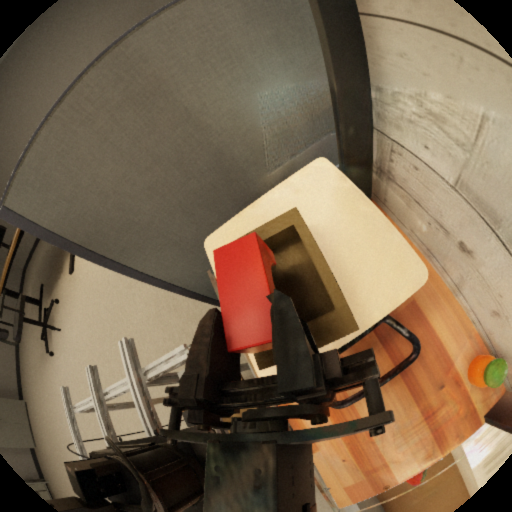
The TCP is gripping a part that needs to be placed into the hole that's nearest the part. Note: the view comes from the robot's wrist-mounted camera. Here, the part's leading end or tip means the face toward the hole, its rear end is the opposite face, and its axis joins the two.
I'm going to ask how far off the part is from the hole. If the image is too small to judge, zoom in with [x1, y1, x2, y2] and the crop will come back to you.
[150, 200, 380, 430]
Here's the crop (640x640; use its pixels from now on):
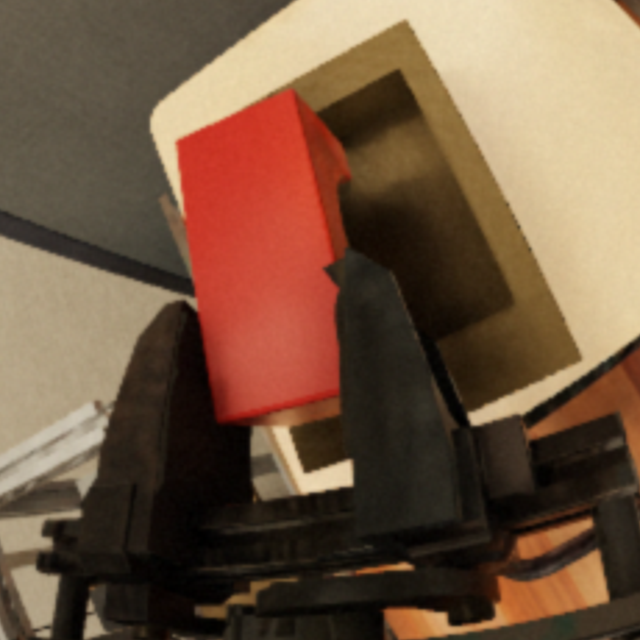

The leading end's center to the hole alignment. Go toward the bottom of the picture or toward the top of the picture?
Up

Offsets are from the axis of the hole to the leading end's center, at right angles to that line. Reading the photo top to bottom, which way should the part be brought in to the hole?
Toward the top

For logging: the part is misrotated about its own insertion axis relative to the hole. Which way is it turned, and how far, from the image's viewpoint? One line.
clockwise 6 degrees

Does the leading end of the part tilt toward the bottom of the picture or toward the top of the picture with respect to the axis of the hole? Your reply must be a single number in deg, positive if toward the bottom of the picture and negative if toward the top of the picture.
3

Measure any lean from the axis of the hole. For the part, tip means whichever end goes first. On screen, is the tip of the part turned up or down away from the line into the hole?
down
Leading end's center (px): (317, 282)
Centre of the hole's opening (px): (391, 207)
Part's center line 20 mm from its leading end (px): (279, 261)
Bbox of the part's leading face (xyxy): [240, 145, 411, 428]
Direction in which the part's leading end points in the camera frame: [0.41, 0.39, 0.83]
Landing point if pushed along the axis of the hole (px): (323, 285)
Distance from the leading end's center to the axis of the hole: 23.8 mm
